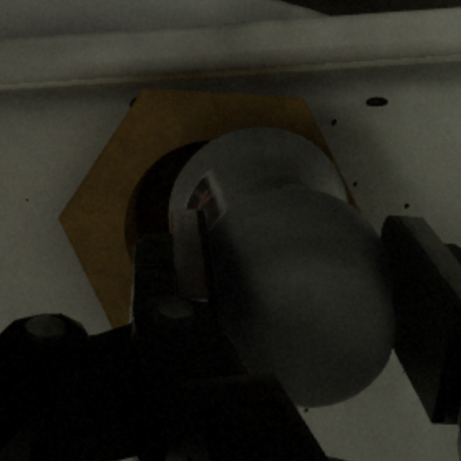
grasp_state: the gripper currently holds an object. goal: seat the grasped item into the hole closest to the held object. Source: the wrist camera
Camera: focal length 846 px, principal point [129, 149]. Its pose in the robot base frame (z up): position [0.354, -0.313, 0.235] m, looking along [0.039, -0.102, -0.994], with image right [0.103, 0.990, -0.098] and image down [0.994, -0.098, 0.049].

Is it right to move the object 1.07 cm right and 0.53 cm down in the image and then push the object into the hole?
No. That move goes the wrong way. Tilt the object's tail end 5° left and 11° up in the image, pivoting on its leading end. Move the object 1.07 cm left and 0.53 cm down in the image. Then slide it straight in.
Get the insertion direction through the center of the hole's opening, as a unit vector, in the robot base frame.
[0.00, 0.00, -1.00]
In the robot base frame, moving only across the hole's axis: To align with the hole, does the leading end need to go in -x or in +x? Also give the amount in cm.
0.42 cm +x
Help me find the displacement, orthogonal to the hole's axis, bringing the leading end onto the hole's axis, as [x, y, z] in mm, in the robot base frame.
[4.2, -11.2, 0.0]
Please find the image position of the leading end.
[256, 213]
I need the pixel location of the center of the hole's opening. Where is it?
[213, 230]
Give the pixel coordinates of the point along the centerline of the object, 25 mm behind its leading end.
[273, 247]
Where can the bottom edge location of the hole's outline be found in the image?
[213, 318]
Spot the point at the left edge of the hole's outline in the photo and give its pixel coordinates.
[124, 228]
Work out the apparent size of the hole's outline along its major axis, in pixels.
181
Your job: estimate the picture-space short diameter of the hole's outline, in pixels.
177
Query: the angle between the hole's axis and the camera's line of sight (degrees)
8
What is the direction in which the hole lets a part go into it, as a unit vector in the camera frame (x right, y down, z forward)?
[0.10, -0.05, 0.99]
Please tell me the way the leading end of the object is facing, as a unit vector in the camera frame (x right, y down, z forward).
[0.00, -0.23, 0.97]
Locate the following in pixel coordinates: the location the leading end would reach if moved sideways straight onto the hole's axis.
[213, 233]
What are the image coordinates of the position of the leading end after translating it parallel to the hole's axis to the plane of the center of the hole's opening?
[255, 209]
